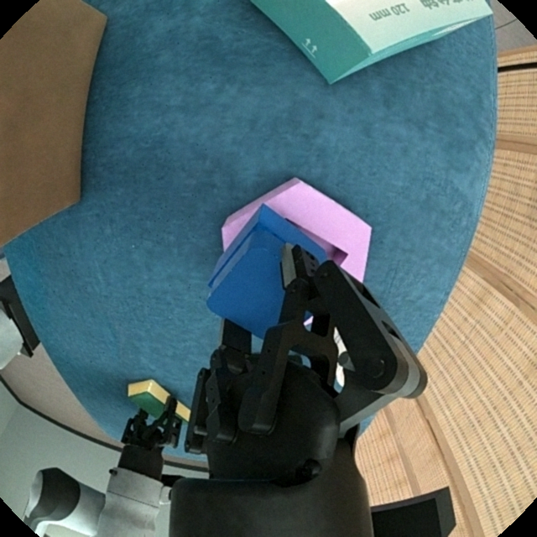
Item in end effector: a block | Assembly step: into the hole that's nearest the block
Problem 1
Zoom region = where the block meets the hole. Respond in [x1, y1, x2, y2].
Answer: [180, 150, 430, 400]
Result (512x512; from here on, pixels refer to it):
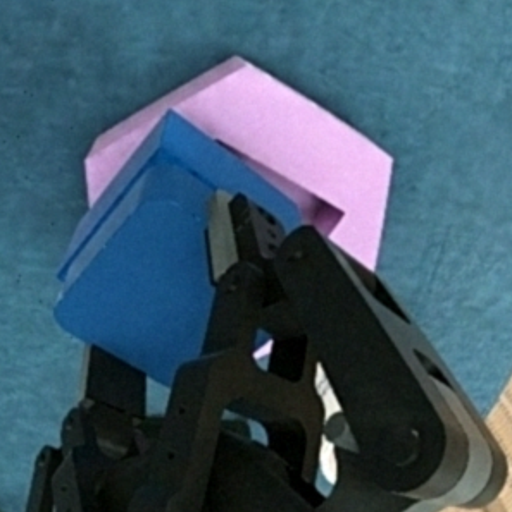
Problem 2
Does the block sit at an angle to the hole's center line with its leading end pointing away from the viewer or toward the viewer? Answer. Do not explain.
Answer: Toward
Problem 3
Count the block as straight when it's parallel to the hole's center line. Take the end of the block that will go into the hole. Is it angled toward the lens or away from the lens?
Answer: Toward the lens
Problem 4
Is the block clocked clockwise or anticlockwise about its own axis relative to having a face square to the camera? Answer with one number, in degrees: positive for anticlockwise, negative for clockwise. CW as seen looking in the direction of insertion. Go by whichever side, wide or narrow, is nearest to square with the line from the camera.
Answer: -33
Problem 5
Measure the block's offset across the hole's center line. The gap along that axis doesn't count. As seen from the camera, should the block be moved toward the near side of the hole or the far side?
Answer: far
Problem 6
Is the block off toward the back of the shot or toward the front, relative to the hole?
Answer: Toward the front
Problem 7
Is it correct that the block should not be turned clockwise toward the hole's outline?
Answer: Yes
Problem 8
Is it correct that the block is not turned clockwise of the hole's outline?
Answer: No
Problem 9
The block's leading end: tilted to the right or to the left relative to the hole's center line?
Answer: Right
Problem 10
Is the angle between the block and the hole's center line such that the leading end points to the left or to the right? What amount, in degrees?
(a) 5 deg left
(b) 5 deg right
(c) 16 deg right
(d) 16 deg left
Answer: b
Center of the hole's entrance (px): (242, 239)
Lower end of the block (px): (185, 214)
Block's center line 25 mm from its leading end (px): (182, 248)
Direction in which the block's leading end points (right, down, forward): [0.06, -0.55, 0.83]
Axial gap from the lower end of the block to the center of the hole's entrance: 16 mm
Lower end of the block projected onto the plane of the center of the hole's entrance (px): (184, 199)
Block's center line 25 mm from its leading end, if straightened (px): (187, 242)
